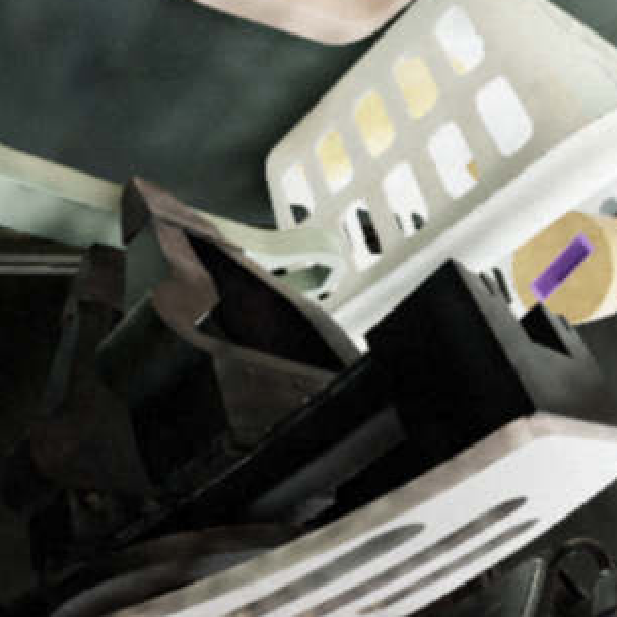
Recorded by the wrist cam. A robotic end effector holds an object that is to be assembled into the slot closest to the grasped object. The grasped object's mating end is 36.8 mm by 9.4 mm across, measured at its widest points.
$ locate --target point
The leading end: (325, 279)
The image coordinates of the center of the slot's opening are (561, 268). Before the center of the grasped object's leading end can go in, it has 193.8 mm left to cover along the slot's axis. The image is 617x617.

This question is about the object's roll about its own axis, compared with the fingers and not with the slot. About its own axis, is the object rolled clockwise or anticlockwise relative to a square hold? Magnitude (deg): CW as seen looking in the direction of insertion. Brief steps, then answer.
Across its leading end, its midline runs from (321, 267) to (328, 290)
Square in the fingers, that would run from (319, 268) to (330, 289)
So it's rolled about 14° clockwise
So: 14° clockwise
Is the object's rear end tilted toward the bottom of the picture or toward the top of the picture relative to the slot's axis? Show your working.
Leading end at (325, 279)
50 mm back along its center line: (217, 249)
If it were straight, that would be at (210, 280)
The difference has a component of 31.0 px toward the top of the picture
At about 3.33 px/mm, that's 31.0 / 3.33 = 9.3 mm
Its rear end leans asin(9.3 / 50) = 11° that way, so its leading end points toward the bottom of the picture
So: up
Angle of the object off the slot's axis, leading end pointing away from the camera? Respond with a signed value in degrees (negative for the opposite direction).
3
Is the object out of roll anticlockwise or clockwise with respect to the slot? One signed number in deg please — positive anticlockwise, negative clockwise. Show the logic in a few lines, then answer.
Across its leading end, its midline runs from (321, 267) to (328, 290)
Matched to the slot, that would run from (319, 268) to (330, 289)
So it's rolled about 13° clockwise
So: -13
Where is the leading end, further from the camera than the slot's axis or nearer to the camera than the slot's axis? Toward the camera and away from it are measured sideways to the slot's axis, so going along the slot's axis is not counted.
further
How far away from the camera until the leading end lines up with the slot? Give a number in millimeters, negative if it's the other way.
-4.6
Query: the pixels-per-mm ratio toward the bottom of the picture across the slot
1.8
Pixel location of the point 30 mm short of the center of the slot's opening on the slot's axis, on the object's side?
(539, 270)
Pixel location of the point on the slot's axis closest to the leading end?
(334, 280)
